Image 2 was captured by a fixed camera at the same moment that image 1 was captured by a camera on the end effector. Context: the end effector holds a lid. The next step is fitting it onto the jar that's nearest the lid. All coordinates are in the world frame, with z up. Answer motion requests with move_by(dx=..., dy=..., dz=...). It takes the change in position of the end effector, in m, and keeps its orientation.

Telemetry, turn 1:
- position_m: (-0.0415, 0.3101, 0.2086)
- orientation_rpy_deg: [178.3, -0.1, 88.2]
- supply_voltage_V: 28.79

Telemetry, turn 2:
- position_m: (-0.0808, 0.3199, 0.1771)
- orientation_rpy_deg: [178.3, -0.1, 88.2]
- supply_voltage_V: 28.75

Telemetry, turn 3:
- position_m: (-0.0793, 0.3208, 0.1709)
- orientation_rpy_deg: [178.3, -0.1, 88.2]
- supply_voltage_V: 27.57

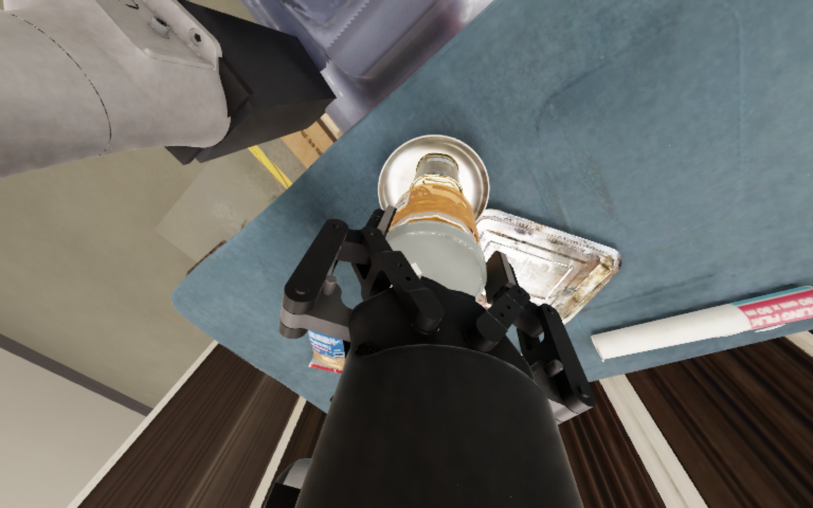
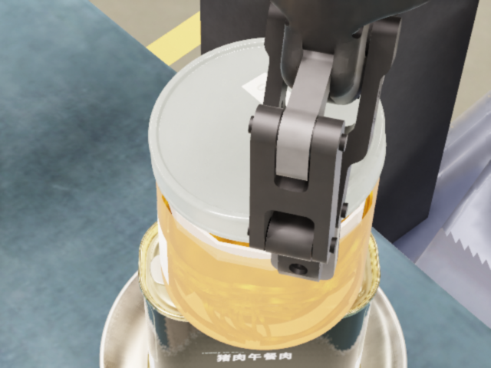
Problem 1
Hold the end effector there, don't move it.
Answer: move_by(dx=0.0000, dy=0.0000, dz=0.0000)
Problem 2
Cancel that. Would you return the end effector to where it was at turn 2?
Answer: move_by(dx=-0.0015, dy=-0.0009, dz=0.0062)
